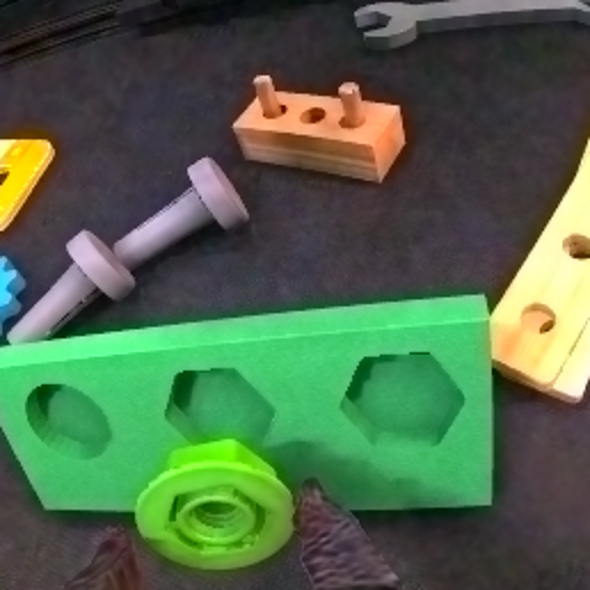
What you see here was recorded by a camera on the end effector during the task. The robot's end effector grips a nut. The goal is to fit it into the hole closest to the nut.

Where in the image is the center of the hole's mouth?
x=218, y=414
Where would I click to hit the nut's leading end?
x=216, y=481
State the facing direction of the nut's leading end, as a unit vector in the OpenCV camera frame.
[0.01, -0.61, 0.80]
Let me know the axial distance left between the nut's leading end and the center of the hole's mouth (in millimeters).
28.7
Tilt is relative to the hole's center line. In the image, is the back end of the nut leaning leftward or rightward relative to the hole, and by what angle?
Rightward, 14.0°
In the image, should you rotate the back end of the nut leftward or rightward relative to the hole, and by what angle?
Leftward, 14.0°
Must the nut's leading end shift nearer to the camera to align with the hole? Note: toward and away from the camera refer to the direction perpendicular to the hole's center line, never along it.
no
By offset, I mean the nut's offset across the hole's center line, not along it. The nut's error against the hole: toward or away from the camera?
Toward
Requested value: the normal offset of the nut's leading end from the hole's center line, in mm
8.1
